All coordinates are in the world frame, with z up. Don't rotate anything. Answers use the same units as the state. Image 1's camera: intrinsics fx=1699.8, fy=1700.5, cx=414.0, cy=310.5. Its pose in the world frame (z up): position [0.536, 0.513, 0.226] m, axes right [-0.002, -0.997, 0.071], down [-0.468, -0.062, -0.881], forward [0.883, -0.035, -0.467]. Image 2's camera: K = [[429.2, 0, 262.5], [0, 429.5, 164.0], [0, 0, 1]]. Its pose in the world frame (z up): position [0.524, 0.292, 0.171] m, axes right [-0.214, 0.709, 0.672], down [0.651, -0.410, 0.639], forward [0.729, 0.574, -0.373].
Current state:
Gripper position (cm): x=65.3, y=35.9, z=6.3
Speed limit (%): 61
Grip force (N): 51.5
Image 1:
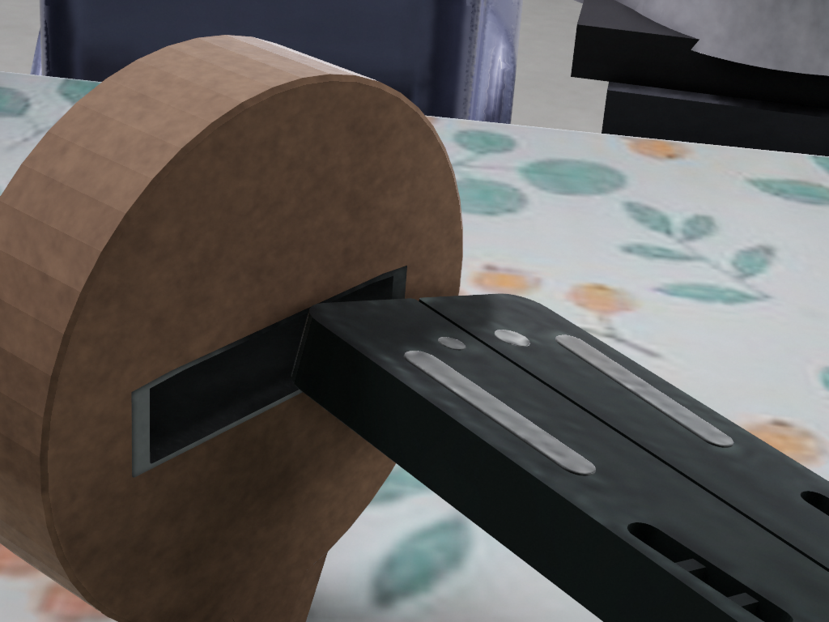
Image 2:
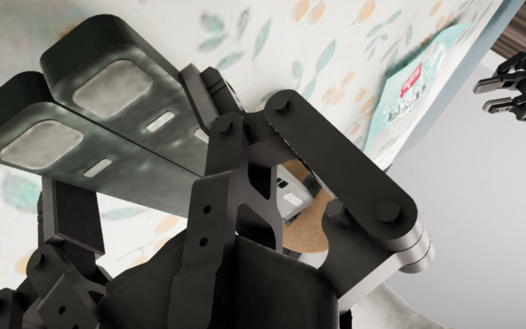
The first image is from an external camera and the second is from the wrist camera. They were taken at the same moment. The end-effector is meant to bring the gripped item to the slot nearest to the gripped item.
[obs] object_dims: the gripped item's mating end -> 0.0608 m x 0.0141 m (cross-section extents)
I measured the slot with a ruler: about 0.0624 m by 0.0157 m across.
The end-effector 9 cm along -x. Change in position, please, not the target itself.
x=-9.0, y=0.0, z=0.0
